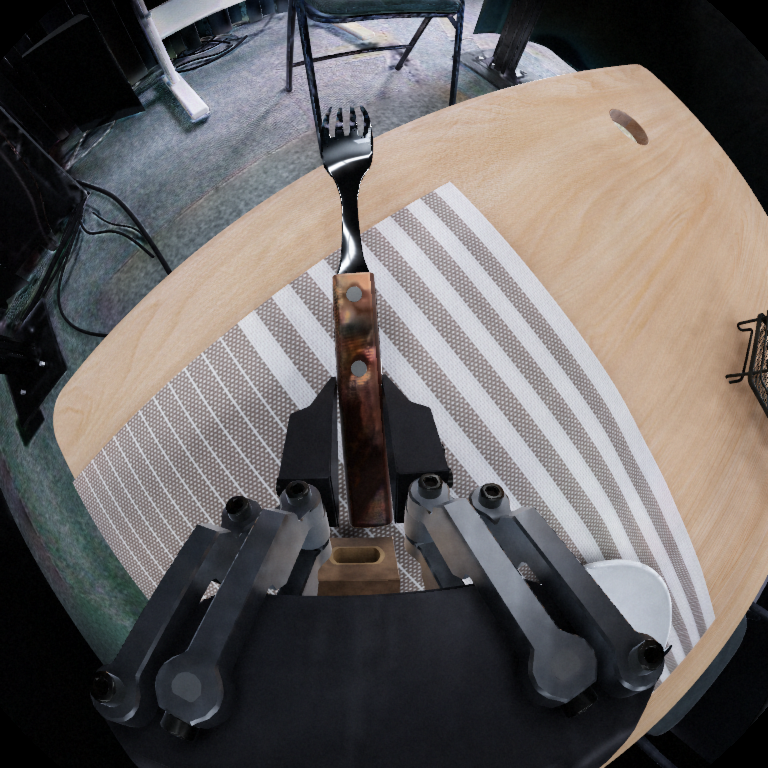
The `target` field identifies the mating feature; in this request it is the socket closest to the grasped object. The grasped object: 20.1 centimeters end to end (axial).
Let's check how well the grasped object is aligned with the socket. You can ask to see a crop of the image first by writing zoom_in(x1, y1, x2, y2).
zoom_in(260, 360, 490, 590)
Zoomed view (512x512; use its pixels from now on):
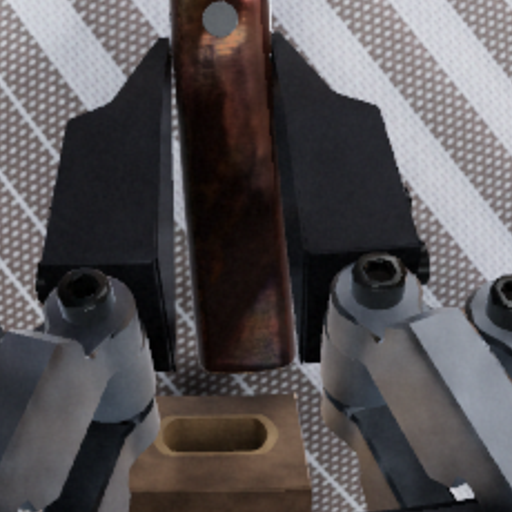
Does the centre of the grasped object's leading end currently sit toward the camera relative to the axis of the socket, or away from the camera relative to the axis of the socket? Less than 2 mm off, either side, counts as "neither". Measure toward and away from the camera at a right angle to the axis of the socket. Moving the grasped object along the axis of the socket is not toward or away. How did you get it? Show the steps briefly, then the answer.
Leading end at (248, 367), socket at (214, 434)
Gap along the axis ≈ 9.3 mm
Pushed straight in, it lands at (248, 408)
Its miss has a component of 25.7 px away from the camera
Scale that way ≈ 3.04 px/mm
Offset = 25.7 / 3.04 = 8.5 mm
=> Away
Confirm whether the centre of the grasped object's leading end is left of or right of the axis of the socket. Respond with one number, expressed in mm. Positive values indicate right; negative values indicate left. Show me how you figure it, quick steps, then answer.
Leading end at (248, 367), socket at (214, 434)
Gap along the axis ≈ 9.3 mm
Pushed straight in, it lands at (248, 408)
Its miss has a component of 34.7 px right
Scale that way ≈ 5.45 px/mm
Offset = 34.7 / 5.45 = 6.4 mm
=> +6.4
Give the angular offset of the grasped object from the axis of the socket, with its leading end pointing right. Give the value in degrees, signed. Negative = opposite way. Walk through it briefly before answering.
Leading end at (248, 367)
50 mm back along its center line: (227, 99)
If it were straight, that would be at (244, 102)
The difference has a component of 17.0 px left
At about 6.01 px/mm, that's 17.0 / 6.01 = 2.8 mm
Its back end leans asin(2.8 / 50) = 3° that way, so its leading end points right
=> +3
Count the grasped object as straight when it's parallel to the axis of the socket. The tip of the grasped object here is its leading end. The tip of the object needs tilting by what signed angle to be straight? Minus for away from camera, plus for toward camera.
-4°
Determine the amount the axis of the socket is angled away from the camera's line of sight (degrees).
54°
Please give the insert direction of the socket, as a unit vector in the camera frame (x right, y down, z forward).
[0.00, 0.99, 0.14]
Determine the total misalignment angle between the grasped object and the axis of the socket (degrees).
5°
